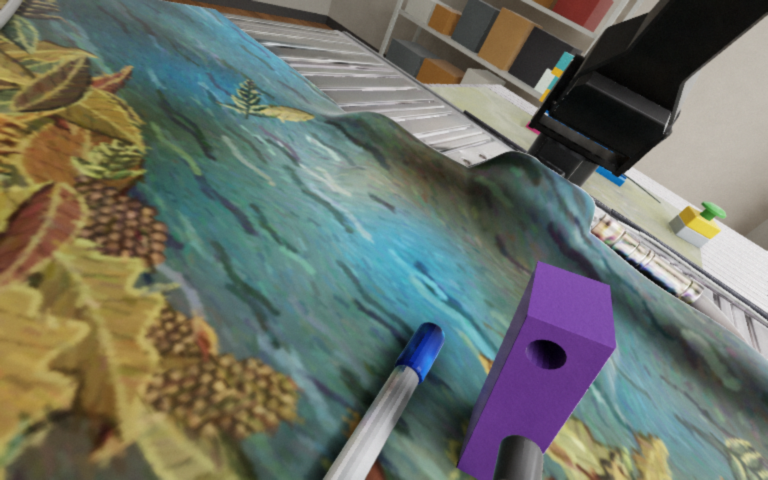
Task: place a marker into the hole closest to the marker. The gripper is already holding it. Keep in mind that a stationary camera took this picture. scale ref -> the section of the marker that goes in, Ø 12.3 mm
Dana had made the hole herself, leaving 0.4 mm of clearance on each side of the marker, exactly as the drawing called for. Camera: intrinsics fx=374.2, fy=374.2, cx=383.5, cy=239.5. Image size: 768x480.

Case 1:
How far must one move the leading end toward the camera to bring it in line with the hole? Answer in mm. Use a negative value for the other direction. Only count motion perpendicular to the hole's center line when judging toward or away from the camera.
7

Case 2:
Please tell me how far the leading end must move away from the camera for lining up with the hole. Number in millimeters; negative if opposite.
-7

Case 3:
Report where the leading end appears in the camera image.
[521, 446]

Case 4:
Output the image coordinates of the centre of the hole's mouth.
[545, 354]

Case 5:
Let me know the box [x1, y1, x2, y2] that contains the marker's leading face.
[501, 431, 543, 460]

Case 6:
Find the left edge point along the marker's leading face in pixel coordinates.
[501, 439]

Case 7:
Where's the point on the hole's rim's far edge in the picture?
[543, 368]

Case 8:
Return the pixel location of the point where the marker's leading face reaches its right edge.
[543, 453]

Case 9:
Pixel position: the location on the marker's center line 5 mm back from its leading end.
[519, 461]

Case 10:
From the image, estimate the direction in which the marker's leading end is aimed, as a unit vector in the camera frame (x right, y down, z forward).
[0.42, -0.42, 0.80]

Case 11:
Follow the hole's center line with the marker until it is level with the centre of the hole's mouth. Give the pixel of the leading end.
[533, 367]
